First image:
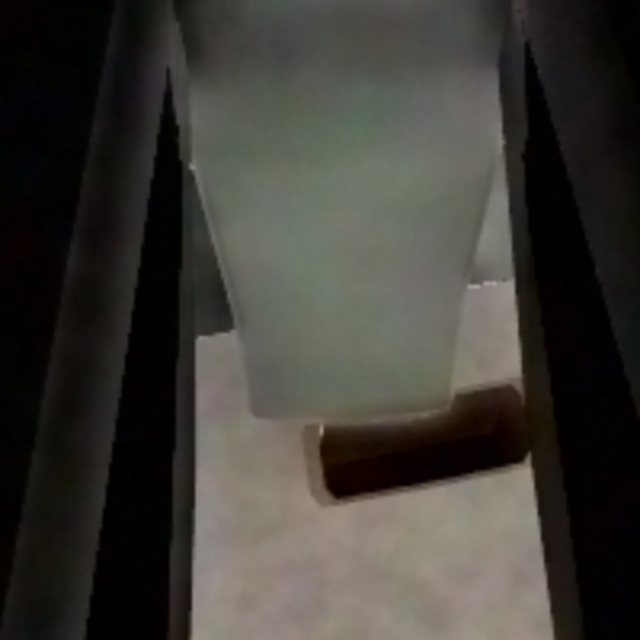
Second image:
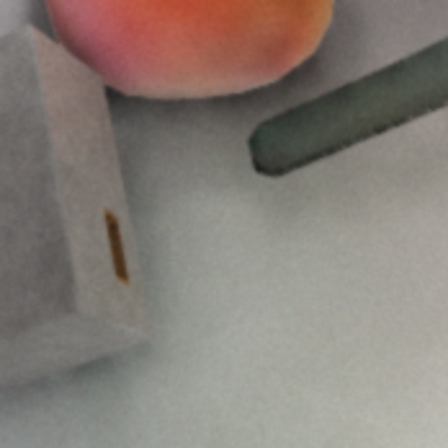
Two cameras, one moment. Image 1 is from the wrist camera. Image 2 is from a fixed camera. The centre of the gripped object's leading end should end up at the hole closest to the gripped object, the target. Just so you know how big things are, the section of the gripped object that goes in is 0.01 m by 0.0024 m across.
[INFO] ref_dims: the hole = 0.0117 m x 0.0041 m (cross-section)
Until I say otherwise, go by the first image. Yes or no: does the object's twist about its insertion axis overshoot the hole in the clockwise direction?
Yes
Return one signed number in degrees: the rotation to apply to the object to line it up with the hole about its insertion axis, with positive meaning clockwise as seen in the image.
-7
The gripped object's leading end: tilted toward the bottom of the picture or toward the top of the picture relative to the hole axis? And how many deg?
0°
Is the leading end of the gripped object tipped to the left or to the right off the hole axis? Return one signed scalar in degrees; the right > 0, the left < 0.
2
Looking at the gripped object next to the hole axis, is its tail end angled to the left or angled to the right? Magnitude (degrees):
2° left
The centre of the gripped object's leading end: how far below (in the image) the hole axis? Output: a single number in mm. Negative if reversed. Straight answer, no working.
2
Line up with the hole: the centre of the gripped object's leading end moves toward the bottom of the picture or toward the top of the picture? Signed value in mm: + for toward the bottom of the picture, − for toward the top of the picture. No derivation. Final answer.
-2
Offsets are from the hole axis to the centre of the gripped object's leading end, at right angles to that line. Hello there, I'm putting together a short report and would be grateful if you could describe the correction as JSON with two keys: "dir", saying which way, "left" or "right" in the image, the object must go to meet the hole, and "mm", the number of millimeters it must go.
{"dir": "right", "mm": 5}
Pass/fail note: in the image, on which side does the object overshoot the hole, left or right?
Left
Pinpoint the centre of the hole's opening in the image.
[424, 441]
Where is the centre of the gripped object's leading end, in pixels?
[349, 397]
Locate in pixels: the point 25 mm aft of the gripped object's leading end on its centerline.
[348, 305]
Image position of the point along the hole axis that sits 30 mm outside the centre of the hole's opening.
[451, 347]
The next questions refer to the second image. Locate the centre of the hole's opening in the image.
[116, 246]
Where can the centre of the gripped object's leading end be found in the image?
[253, 156]
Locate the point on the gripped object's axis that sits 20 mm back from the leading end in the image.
[369, 104]
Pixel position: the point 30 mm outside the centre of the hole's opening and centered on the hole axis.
[276, 182]
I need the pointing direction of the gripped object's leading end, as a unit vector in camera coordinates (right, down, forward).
[-0.84, 0.37, 0.39]
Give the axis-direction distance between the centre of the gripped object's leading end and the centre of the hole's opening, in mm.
28
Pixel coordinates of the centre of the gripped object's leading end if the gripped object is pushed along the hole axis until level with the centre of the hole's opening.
[108, 217]
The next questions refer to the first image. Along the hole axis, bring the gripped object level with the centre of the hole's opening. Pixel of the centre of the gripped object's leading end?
[336, 479]
